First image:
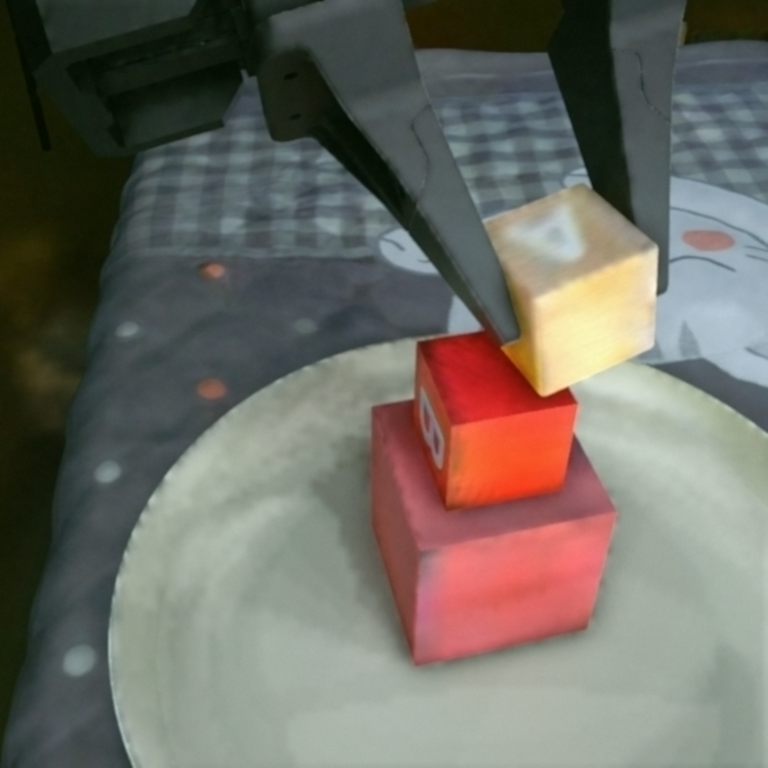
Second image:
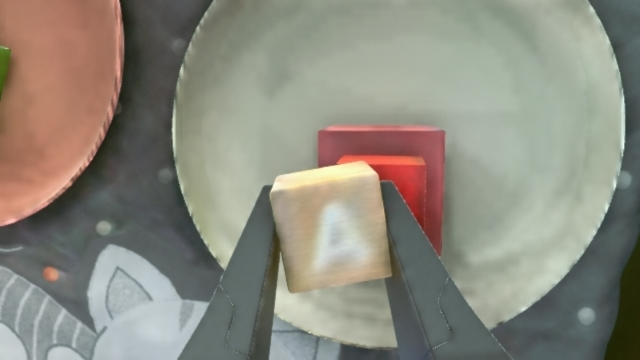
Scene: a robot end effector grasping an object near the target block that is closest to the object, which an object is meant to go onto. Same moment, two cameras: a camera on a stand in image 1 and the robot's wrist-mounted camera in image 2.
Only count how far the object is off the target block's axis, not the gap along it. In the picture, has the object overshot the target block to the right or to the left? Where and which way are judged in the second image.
It has overshot to the left.
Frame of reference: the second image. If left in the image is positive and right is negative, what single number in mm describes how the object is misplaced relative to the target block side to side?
+16.5 mm
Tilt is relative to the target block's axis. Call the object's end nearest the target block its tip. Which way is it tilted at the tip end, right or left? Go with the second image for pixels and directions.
left
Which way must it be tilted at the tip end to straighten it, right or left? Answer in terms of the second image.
right
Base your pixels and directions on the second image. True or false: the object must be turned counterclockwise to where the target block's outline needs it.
False
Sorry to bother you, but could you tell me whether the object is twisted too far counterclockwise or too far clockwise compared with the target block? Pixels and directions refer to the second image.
Counterclockwise
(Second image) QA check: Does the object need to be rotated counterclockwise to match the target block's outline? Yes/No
No
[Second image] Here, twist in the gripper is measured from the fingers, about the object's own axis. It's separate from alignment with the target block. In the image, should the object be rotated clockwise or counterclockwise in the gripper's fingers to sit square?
clockwise
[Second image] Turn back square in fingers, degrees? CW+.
+8°
